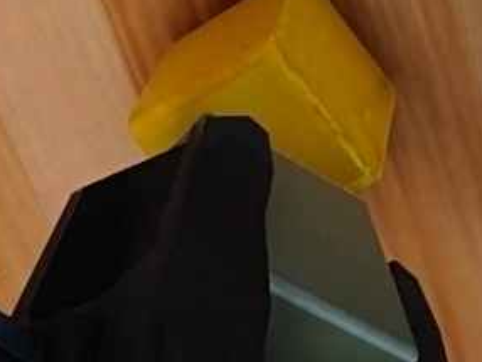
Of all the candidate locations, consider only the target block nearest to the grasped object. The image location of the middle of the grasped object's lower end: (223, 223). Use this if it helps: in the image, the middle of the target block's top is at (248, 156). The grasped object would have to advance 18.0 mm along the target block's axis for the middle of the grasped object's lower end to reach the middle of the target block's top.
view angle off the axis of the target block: 35.2°
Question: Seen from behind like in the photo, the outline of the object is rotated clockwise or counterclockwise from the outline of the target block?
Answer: counterclockwise
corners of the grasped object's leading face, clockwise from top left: (204, 103), (369, 199), (239, 325), (78, 246)
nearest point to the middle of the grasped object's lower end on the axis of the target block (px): (223, 225)
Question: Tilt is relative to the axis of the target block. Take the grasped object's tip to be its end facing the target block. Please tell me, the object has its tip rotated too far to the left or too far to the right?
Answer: Too far to the left.
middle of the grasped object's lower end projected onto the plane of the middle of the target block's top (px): (248, 154)
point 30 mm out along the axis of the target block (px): (203, 279)
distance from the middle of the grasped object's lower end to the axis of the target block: 0.5 mm
